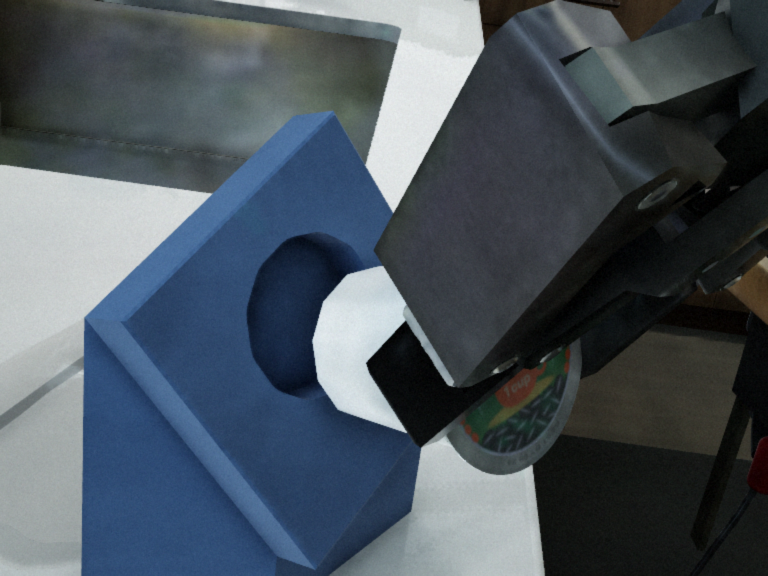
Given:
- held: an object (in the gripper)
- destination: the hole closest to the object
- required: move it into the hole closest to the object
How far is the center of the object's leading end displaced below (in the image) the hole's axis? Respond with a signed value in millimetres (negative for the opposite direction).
5.2
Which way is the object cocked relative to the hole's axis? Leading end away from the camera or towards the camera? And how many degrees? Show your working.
If it were straight, the object would be seen about 43° from end-on
It's seen about 43° from end-on
Its tail end leans 43 - 43 = 0°
Final answer: 0°
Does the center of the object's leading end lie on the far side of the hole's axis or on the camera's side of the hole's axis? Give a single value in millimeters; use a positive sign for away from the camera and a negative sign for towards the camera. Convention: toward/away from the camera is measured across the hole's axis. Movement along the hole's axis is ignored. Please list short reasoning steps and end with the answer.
Leading end at (368, 342), hole at (314, 315)
Gap along the axis ≈ 2.6 mm
Pushed straight in, it lands at (361, 342)
Its miss has a component of 48.9 px away from the camera
Scale that way ≈ 3.12 px/mm
Offset = 48.9 / 3.12 = 15.7 mm
Final answer: 15.7
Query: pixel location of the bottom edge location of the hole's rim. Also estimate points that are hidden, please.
(306, 400)
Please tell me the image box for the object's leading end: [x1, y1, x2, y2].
[310, 267, 421, 418]
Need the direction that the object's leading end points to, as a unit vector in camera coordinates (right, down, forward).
[-0.69, -0.03, 0.72]
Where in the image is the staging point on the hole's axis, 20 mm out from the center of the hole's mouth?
(372, 320)
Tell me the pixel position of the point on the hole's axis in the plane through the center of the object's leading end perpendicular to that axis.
(322, 316)
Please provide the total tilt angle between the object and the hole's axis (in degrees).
0
